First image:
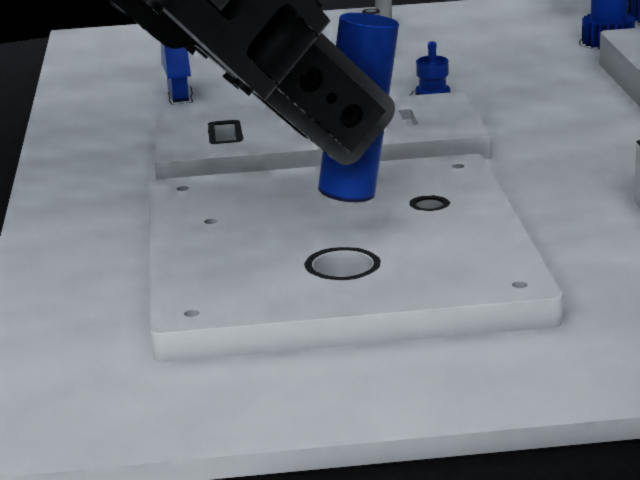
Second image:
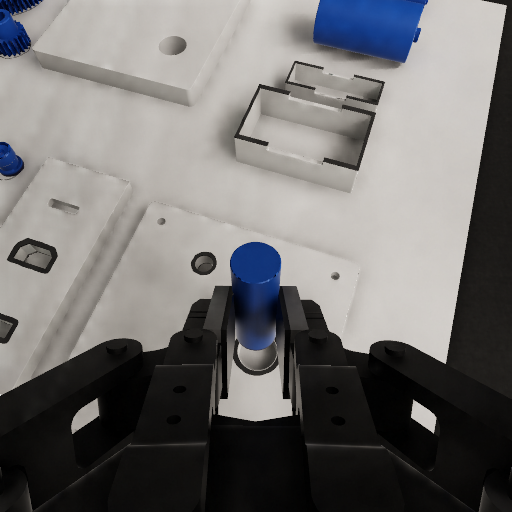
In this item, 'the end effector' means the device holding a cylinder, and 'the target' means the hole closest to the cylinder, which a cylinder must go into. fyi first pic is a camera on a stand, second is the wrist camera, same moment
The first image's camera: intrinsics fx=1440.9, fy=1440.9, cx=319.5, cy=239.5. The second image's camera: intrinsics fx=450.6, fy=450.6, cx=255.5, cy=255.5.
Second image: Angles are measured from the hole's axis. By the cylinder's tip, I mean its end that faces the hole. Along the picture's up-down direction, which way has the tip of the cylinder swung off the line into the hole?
Downward
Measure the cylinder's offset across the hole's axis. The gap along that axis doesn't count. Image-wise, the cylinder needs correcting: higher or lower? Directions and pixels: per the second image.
Lower
